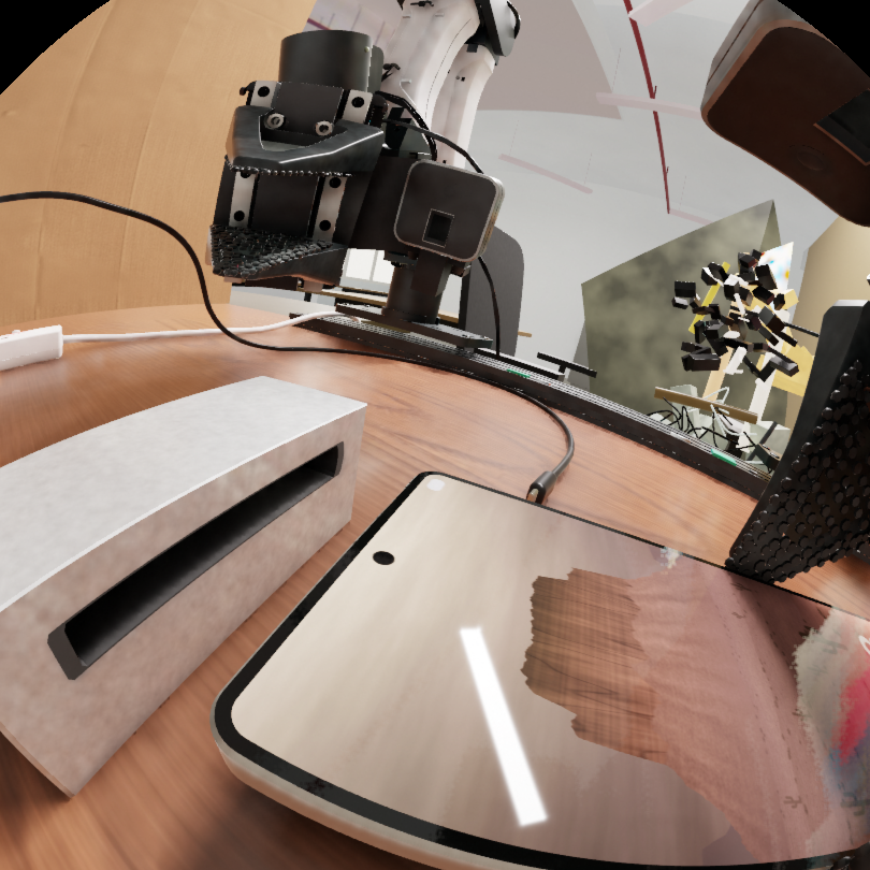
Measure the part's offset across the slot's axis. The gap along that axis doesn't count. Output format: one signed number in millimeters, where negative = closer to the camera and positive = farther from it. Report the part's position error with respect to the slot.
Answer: -1.3
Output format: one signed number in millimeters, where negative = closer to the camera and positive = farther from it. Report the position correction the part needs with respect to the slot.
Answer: 1.3
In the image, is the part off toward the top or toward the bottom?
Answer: Top
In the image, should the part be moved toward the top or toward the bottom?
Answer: Bottom
